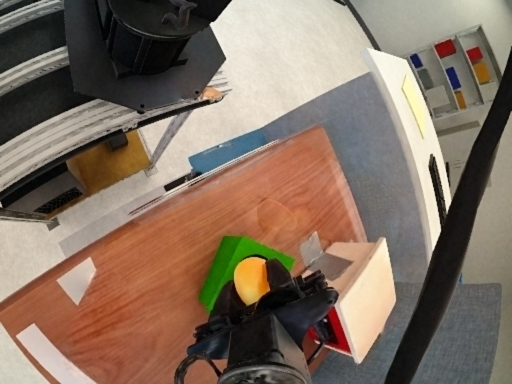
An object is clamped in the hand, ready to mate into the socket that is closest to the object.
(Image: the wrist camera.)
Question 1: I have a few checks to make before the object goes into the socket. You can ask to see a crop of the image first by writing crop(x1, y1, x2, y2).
crop(220, 230, 320, 330)
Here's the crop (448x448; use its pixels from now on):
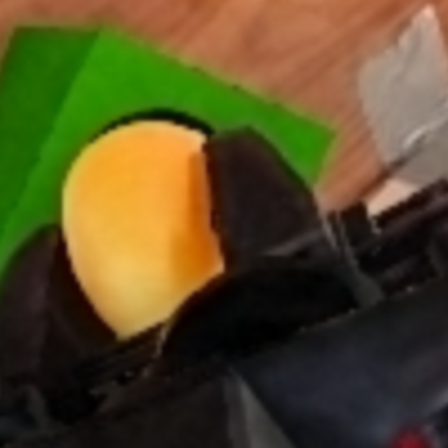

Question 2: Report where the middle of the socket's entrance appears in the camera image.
(160,195)

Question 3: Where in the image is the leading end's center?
(152,202)

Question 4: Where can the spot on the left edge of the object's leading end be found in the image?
(63,200)

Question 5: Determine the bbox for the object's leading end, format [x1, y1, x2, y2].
[64, 120, 241, 277]

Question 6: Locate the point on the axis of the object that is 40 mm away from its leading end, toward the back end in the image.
(151,304)

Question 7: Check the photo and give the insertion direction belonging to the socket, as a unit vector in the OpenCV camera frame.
[-0.03, 0.27, 0.96]

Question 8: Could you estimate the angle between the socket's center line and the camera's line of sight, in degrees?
5.6 deg

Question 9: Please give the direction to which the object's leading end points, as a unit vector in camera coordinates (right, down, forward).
[0.00, -0.06, 1.00]

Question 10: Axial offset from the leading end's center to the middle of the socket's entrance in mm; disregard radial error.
Can't tell exactly from nearly end-on: probably 0 to 19 mm. A side view would settle it.

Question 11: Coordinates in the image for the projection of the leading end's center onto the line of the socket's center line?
(161,200)

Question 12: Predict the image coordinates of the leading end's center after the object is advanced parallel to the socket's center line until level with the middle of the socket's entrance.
(151,197)

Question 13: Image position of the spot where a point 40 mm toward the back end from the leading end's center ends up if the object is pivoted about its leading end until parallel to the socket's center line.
(159,226)

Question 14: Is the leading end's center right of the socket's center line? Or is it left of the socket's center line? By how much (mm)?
Left, 2 mm

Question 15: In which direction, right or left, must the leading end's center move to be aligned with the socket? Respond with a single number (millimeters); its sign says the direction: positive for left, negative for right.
-2

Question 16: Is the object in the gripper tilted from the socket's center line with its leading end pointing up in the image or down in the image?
Up

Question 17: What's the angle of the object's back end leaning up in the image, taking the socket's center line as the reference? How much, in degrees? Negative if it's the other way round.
-19.1
